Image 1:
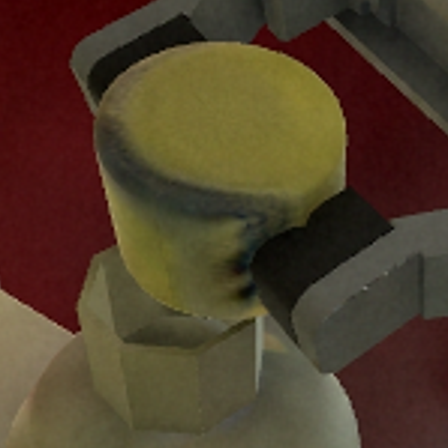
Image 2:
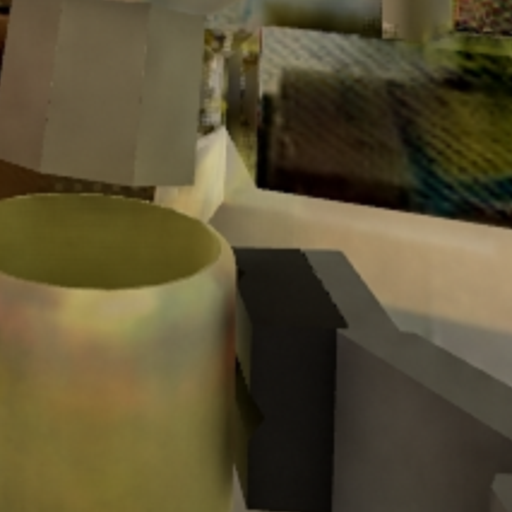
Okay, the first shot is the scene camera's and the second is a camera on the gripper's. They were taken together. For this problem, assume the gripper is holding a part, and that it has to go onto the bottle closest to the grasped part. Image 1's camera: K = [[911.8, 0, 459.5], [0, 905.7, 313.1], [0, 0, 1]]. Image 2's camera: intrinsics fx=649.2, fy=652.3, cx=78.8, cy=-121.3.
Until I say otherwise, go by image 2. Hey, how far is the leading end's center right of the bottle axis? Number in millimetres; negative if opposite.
0.4
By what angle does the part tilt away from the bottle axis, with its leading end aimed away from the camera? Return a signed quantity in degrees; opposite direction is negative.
-6
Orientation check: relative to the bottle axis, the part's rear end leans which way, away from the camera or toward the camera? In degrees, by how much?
6 deg away
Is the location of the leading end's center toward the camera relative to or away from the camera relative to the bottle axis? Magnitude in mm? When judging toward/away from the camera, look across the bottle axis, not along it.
10.8 mm toward
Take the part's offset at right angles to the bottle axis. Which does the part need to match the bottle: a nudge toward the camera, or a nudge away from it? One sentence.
It needs a nudge away from the camera.
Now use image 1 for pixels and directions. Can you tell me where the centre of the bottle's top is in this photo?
(174, 288)
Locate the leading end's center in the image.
(232, 234)
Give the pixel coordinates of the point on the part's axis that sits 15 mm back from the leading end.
(227, 169)
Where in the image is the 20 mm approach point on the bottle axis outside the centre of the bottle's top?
(164, 192)
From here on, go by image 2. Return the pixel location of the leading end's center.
(87, 232)
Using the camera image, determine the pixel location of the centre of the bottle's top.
(91, 164)
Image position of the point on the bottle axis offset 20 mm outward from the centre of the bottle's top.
(72, 334)
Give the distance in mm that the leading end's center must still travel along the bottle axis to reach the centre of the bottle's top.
5.9 mm
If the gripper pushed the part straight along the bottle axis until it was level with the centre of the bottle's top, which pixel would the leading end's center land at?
(93, 177)
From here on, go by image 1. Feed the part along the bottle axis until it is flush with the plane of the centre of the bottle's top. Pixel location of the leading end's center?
(233, 260)
